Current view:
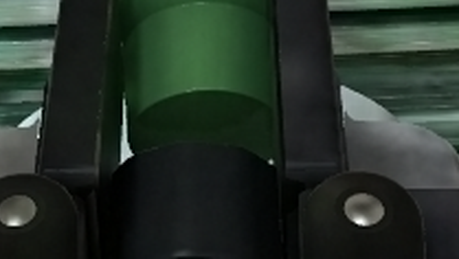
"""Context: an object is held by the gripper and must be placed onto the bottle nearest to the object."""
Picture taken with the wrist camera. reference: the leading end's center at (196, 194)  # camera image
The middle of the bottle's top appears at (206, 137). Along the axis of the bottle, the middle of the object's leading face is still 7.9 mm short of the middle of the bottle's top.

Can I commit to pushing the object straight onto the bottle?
Not yet. Shift the object 1.6 mm right. Then guide it straight on.
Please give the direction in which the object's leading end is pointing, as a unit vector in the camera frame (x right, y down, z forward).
[0.01, -0.64, 0.77]
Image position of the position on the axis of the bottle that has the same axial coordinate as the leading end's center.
(209, 193)
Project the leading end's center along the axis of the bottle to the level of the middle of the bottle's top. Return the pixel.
(194, 138)
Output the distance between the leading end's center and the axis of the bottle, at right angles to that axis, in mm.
1.6 mm
